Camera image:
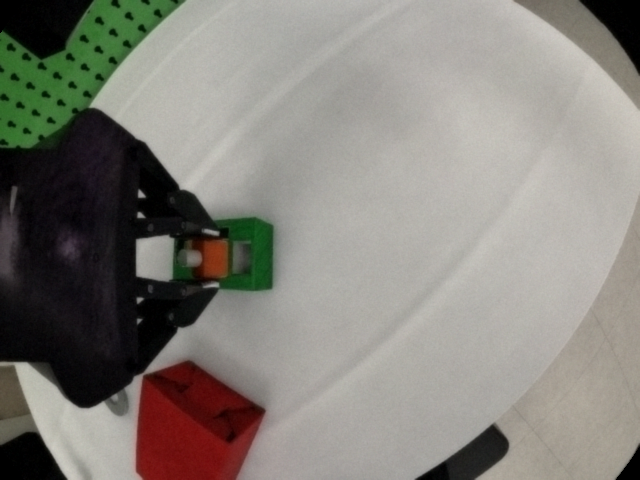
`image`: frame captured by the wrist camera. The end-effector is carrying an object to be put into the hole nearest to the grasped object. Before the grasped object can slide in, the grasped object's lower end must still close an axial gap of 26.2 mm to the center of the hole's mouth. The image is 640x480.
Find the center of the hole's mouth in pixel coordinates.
(241, 257)
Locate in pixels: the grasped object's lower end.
(222, 259)
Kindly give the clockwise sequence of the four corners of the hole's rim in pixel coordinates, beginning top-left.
(232, 240), (251, 240), (250, 275), (231, 274)
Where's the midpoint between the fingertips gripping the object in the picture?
(202, 258)
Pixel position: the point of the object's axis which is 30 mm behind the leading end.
(189, 258)
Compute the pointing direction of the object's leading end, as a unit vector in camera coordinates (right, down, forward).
[0.34, 0.07, 0.94]
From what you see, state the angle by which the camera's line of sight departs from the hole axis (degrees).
30.9 degrees
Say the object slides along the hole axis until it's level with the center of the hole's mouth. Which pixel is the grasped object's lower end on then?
(241, 261)
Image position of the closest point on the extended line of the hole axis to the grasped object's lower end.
(222, 254)
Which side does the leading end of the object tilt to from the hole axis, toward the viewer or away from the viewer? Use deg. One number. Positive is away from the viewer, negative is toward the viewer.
-6.1
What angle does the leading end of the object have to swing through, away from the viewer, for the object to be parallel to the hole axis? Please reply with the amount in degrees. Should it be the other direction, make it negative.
6.1
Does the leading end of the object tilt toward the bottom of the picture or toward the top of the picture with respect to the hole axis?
up
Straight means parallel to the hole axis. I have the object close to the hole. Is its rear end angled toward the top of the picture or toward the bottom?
Bottom
